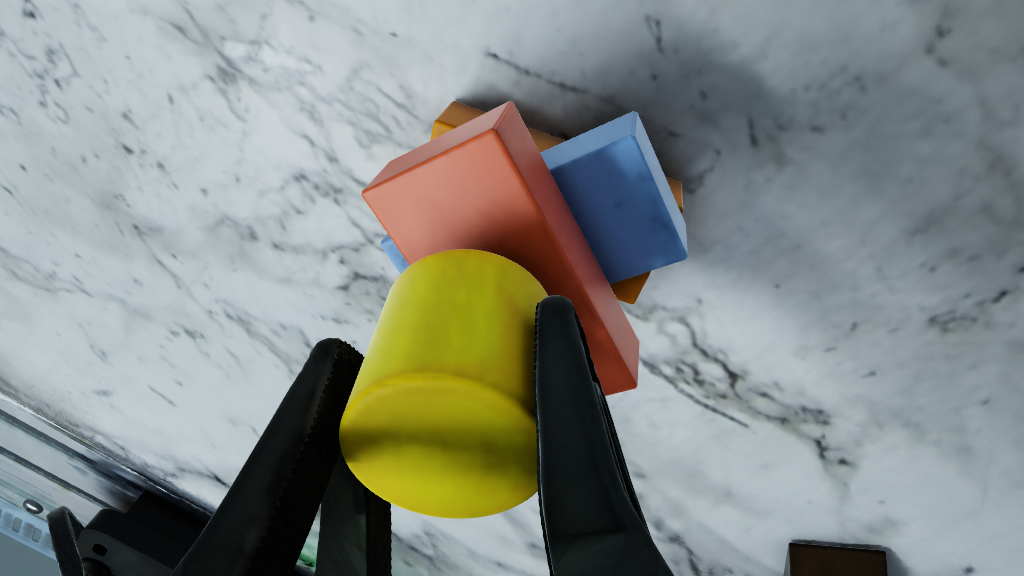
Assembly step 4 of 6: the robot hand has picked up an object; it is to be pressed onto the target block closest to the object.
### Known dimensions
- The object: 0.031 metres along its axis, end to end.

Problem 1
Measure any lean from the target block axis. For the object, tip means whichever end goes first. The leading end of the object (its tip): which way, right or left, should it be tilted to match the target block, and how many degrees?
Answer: Right, 8°
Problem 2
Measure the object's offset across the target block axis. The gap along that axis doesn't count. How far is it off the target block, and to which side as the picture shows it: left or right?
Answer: 4.7 mm to the left
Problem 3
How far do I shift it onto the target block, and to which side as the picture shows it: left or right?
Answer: 4.7 mm to the right
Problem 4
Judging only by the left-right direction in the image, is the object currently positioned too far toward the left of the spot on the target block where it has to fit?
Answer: Yes
